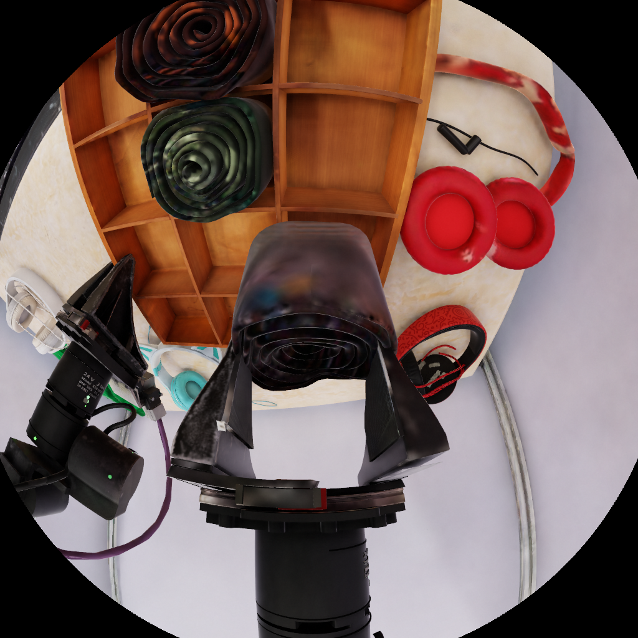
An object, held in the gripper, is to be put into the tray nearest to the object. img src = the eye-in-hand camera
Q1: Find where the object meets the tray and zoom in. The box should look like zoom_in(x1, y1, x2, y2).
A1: zoom_in(150, 120, 440, 410)
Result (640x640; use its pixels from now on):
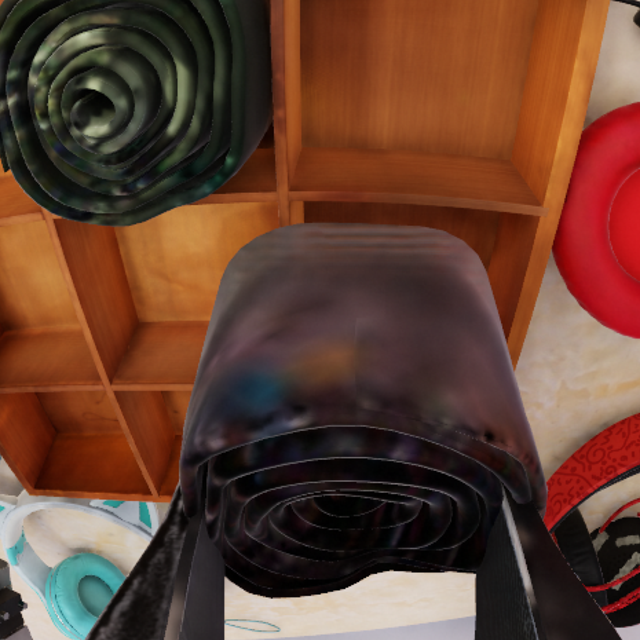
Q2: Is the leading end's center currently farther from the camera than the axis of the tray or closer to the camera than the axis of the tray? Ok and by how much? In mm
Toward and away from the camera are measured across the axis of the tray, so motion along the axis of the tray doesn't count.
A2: closer, 9 mm
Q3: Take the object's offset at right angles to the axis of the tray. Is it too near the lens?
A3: Yes
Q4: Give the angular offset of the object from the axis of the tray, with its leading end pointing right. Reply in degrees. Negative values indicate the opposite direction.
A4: 0
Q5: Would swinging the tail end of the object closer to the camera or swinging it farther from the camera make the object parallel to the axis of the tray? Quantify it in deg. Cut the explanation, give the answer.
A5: closer, 5°
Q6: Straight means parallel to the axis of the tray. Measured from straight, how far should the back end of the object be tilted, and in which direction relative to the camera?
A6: 5°, toward the camera
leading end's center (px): (353, 333)
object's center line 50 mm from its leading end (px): (354, 470)
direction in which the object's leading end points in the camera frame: [-0.03, -0.82, 0.57]
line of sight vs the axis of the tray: 36°
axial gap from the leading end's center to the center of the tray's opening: 25 mm
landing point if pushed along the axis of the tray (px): (353, 288)
